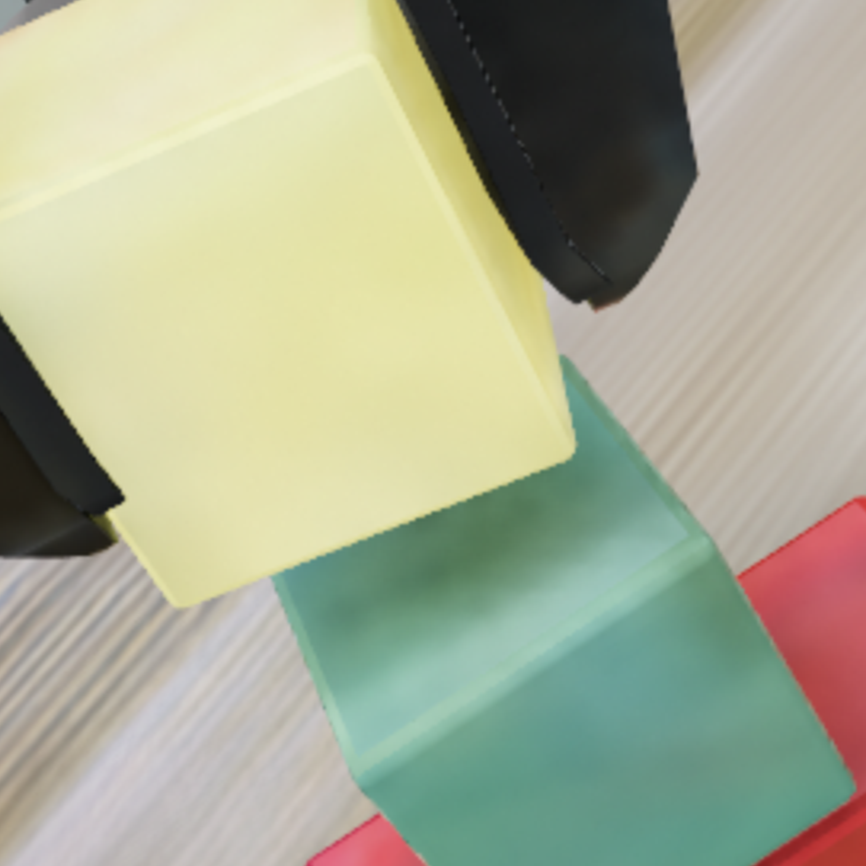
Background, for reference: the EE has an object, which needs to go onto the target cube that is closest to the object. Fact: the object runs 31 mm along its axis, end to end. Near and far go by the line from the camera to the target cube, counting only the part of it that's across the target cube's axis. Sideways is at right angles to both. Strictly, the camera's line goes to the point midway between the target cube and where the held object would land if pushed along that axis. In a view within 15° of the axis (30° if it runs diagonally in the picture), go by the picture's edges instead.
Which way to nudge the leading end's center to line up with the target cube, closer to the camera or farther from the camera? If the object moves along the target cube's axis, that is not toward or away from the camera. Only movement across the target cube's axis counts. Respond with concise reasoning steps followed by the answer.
Leading end at [368, 411], target cube at [462, 540]
Gap along the axis ≈ 11.7 mm
Pushed straight on, it lands at [445, 518]
Its miss has a component of 28.1 px farther from the camera
Scale that way ≈ 8.36 px/mm
Offset = 28.1 / 8.36 = 3.4 mm
Final answer: closer

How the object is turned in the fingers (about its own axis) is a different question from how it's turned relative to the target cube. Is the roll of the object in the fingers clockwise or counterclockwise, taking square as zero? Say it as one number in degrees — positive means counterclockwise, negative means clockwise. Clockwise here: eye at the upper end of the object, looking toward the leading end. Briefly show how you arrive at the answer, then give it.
Across its leading end, its midline runs from [186, 483] to [556, 335]
Square in the fingers, that would run from [187, 504] to [549, 317]
So it's rolled about 10° clockwise
Final answer: -10

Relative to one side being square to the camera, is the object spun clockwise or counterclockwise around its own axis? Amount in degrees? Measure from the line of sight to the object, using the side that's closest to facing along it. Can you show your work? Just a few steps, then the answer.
Across its leading end, its midline runs from [186, 483] to [556, 335]
Square to the camera, that would run from [190, 514] to [544, 309]
So it's rolled about 15° clockwise
Final answer: 15 degrees clockwise

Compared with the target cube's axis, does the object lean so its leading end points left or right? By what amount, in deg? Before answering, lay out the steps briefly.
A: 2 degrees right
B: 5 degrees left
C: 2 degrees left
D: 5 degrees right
Leading end at [368, 411]
30 mm back along its center line: [161, 52]
If it were straight, that would be at [129, 76]
The difference has a component of 39.2 px right
At about 16.33 px/mm, that's 39.2 / 16.33 = 2.4 mm
Its upper end leans asin(2.4 / 30) = 5° that way, so its leading end points left
Final answer: B

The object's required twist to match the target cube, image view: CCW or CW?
CCW

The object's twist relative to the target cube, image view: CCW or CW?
CW

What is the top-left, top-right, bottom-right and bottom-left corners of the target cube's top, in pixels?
[251, 543], [557, 340], [715, 537], [348, 783]

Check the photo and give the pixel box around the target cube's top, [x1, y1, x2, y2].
[251, 340, 715, 783]
